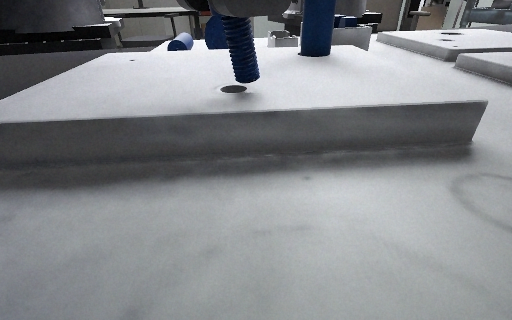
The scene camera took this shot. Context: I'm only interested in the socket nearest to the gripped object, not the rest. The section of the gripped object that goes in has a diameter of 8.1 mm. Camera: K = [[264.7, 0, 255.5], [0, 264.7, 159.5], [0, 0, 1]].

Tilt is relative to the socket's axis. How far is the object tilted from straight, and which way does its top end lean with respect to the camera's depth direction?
8 degrees, top end toward the camera
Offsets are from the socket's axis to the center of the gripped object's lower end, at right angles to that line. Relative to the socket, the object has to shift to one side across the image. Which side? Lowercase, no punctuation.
left
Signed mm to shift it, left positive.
5 mm
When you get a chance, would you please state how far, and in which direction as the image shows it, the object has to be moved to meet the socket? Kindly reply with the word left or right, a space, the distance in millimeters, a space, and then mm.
left 5 mm
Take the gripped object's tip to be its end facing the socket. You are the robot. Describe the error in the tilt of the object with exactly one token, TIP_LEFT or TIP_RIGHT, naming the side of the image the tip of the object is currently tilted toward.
TIP_RIGHT
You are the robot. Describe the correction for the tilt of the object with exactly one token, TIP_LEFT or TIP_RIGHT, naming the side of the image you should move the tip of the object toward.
TIP_LEFT
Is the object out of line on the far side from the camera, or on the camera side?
On the camera side, 3 mm.
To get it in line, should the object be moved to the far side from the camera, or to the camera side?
To the far side from the camera, 3 mm.
